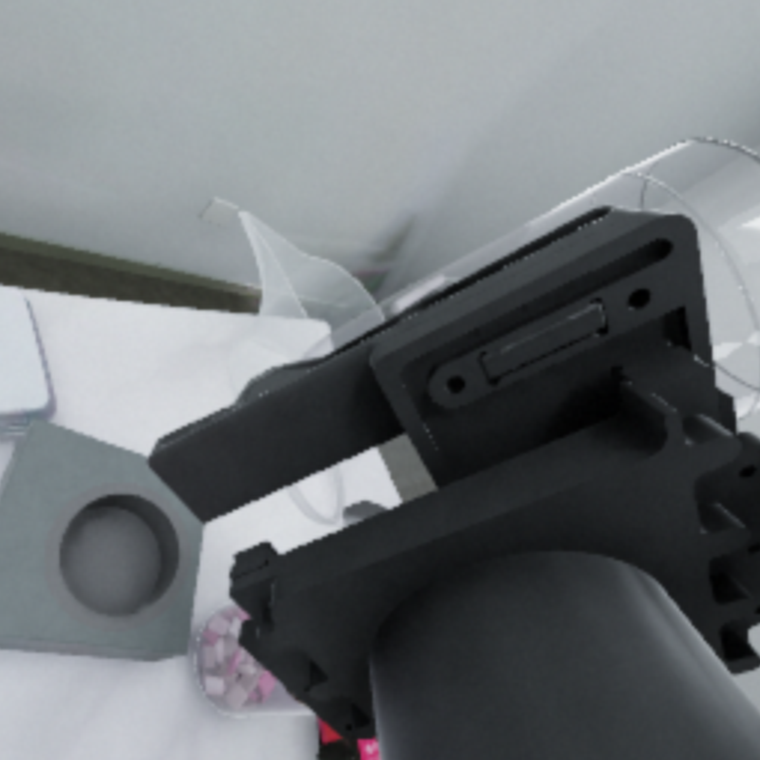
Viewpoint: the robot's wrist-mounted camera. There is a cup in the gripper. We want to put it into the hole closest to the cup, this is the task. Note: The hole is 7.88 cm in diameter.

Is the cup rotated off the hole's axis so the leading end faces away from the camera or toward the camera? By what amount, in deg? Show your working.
If it were straight, the cup would be seen about 49° from end-on
It's seen about 68° from end-on
Its back end leans 68 - 49 = 19° away from the camera, so its leading end points toward the camera
=> toward, 19°

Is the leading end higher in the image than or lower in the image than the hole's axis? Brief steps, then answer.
Leading end at [300, 455], hole at [124, 551]
Gap along the axis ≈ 177.4 mm
Pushed straight in, it lands at [123, 558]
Its miss has a component of 5.8 px down in the image
Scale that way ≈ 1.53 px/mm
Offset = 5.8 / 1.53 = 3.8 mm
=> lower
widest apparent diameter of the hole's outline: 124 px
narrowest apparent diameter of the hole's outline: 118 px
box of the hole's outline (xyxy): [59, 493, 179, 615]
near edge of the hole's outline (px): [65, 585]
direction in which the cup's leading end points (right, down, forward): [-0.86, 0.40, 0.30]
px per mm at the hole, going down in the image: 1.5
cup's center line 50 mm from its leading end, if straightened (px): [394, 400]
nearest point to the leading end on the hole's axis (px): [300, 444]
